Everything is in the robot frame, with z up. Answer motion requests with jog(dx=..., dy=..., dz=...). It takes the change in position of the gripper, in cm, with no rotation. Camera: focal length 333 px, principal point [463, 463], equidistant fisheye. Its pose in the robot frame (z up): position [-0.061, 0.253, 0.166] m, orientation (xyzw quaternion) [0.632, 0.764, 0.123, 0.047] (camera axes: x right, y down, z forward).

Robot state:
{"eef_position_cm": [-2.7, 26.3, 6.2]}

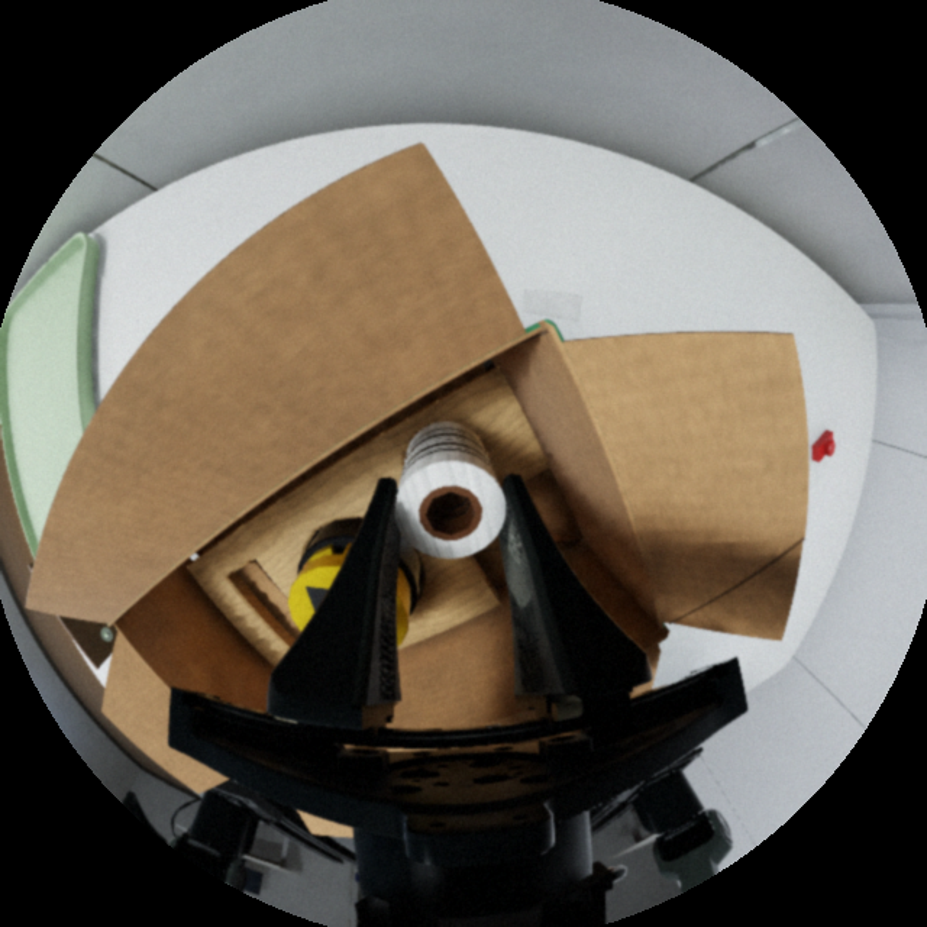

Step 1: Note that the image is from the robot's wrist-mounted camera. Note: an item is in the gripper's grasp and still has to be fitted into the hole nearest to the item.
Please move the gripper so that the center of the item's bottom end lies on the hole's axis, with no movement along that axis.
jog(dx=0.4, dy=0.1, dz=0.0)
